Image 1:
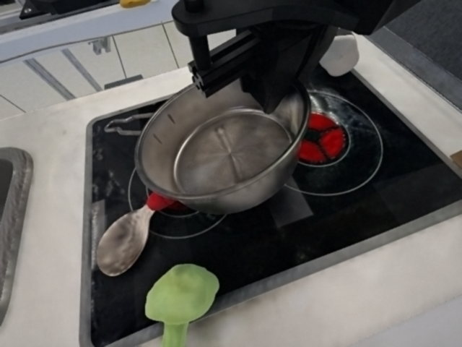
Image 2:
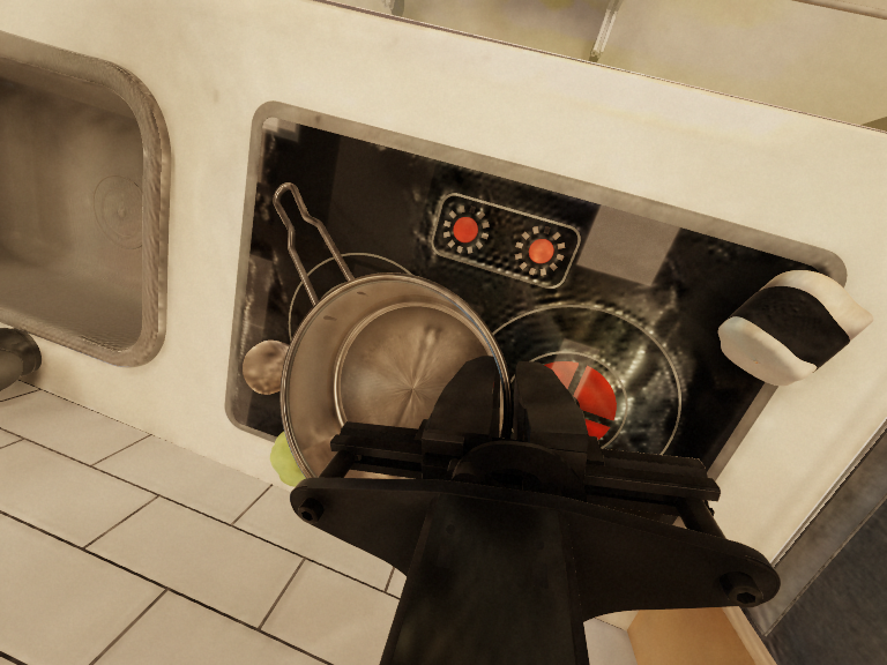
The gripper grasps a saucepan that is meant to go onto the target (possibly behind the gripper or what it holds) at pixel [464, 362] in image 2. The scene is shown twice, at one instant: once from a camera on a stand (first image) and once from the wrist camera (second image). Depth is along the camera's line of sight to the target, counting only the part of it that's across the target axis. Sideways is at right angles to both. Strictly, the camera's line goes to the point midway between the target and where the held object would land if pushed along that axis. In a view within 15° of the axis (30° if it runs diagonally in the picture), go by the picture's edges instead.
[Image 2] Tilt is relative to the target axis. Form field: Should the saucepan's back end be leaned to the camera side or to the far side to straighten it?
The back end should be leaned 11° to the far side.
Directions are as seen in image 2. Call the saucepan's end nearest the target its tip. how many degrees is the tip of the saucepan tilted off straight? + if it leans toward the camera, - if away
-11°
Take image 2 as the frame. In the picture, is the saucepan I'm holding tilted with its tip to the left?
No
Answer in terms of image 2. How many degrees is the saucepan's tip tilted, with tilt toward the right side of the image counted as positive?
11°
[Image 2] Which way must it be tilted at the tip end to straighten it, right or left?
left
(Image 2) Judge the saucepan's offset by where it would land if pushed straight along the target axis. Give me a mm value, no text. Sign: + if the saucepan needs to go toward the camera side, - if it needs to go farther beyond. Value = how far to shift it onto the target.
15.1
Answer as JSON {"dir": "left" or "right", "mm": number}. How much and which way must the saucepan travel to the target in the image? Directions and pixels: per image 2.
{"dir": "right", "mm": 16.6}
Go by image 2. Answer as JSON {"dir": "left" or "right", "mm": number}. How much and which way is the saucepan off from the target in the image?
{"dir": "left", "mm": 16.6}
